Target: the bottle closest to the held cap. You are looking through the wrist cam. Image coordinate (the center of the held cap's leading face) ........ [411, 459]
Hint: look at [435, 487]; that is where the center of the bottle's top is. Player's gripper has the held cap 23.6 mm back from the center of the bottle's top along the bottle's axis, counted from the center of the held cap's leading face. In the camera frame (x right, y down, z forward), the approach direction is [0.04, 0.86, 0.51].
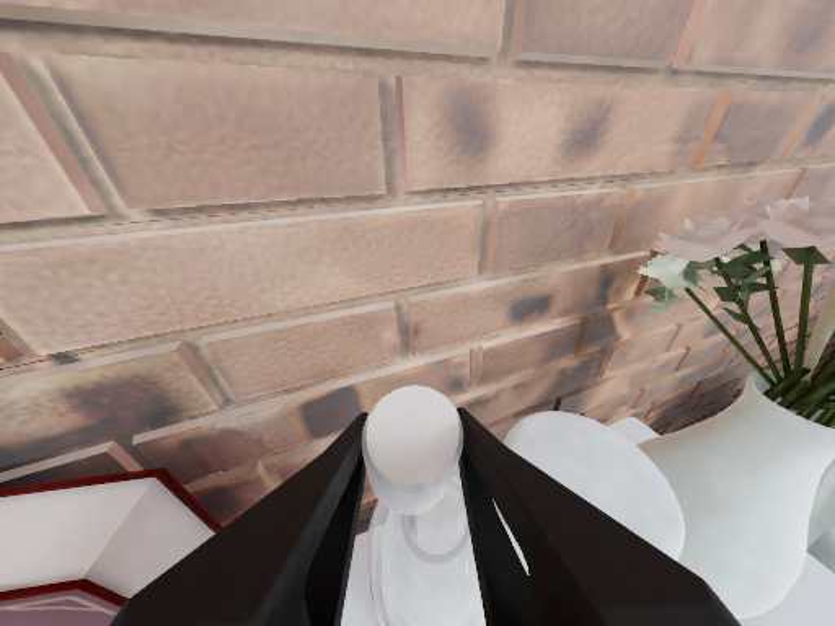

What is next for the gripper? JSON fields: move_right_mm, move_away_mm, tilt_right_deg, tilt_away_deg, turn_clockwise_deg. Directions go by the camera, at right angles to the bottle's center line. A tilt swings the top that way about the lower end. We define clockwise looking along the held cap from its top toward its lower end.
{"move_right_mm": 10.1, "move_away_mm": -0.3, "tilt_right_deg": -4, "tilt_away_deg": 11, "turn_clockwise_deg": 0}
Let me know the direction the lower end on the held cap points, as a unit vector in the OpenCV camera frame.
[-0.03, 0.74, 0.67]
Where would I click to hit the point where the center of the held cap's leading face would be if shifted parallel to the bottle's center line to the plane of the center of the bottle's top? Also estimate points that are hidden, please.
[414, 487]
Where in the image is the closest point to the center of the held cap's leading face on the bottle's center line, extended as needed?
[435, 458]
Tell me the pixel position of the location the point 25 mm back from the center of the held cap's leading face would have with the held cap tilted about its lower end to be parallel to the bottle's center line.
[408, 421]
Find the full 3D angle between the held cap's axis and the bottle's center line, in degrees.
11.9°
